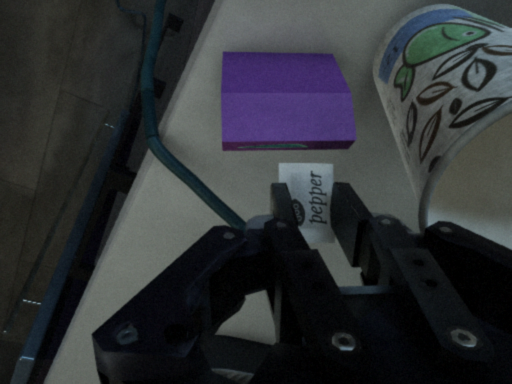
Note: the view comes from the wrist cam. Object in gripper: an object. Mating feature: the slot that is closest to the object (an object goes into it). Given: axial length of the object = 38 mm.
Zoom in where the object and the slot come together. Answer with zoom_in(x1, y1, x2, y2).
zoom_in(200, 80, 430, 310)
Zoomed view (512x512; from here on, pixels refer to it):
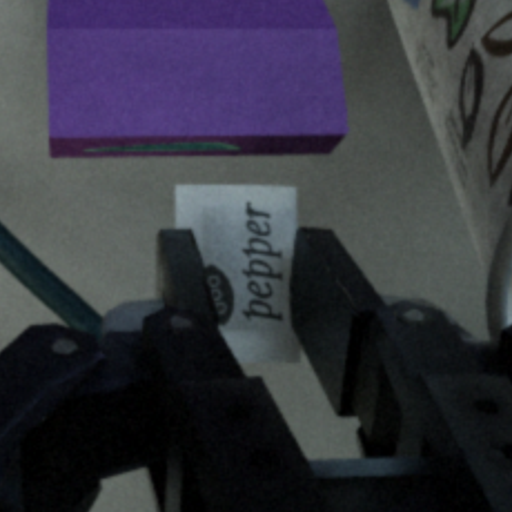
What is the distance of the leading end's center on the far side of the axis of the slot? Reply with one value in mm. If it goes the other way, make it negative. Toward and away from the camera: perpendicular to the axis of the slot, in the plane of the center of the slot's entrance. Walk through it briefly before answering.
Leading end at (236, 185), slot at (163, 146)
Gap along the axis ≈ 6.4 mm
Pushed straight in, it lands at (234, 157)
Its miss has a component of 16.7 px further from the camera
Scale that way ≈ 1.7 px/mm
Offset = 16.7 / 1.7 = 9.8 mm
Answer: 9.8
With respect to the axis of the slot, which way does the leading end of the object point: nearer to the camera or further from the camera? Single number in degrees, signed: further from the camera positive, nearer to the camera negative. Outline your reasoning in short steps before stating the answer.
If it were straight, the object would be seen about 71° from end-on
It's seen about 78° from end-on
Its rear end leans 78 - 71 = 7° further from the camera, so its leading end points nearer to the camera
Answer: -7
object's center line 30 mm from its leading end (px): (239, 324)
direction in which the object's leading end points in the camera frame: [0.00, -0.99, 0.14]
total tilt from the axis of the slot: 7 degrees
